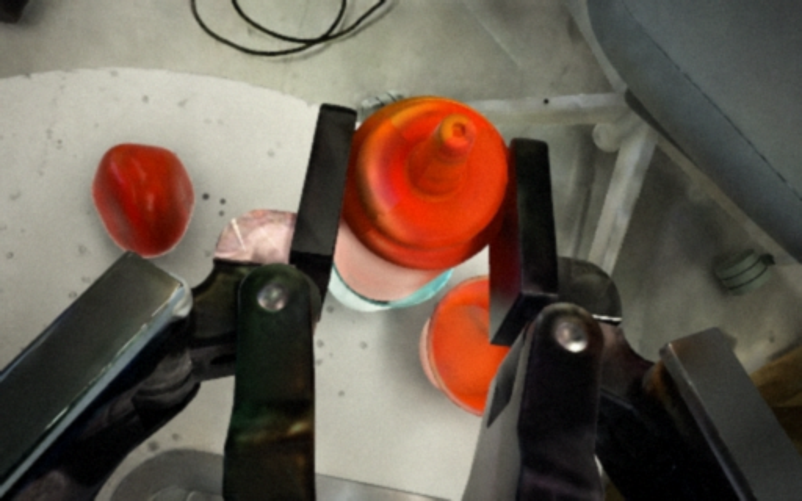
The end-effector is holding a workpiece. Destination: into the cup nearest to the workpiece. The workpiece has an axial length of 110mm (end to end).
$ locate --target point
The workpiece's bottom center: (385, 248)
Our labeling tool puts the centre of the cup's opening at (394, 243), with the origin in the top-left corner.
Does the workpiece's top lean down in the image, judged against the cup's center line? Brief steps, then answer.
Bottom at (385, 248)
50 mm back along its center line: (407, 232)
If it were straight, that would be at (423, 208)
The difference has a component of 23.9 px down in the image
At about 3.91 px/mm, that's 23.9 / 3.91 = 6.1 mm
Its top leans asin(6.1 / 50) = 7° that way, so its bottom points up in the image
Final answer: yes

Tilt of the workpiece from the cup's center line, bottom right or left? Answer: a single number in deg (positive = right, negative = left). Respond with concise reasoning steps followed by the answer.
Bottom at (385, 248)
50 mm back along its center line: (407, 232)
If it were straight, that would be at (423, 208)
The difference has a component of 15.6 px left
At about 3.93 px/mm, that's 15.6 / 3.93 = 4.0 mm
Its top leans asin(4.0 / 50) = 5° that way, so its bottom points right
Final answer: 5

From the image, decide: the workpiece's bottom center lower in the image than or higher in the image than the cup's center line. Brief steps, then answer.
Bottom at (385, 248), cup at (394, 243)
Gap along the axis ≈ 22.9 mm
Pushed straight in, it lands at (373, 261)
Its miss has a component of 19.1 px down in the image
Scale that way ≈ 2.71 px/mm
Offset = 19.1 / 2.71 = 7.0 mm
Final answer: lower
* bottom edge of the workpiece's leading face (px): (384, 301)
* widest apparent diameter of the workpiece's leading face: 104 px
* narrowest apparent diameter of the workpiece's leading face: 103 px
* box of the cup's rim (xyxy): [330, 183, 454, 304]
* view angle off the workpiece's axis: 8 degrees
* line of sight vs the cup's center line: 17 degrees
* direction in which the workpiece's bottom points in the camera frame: [-0.13, 0.08, 0.99]
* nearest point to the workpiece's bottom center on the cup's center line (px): (408, 228)
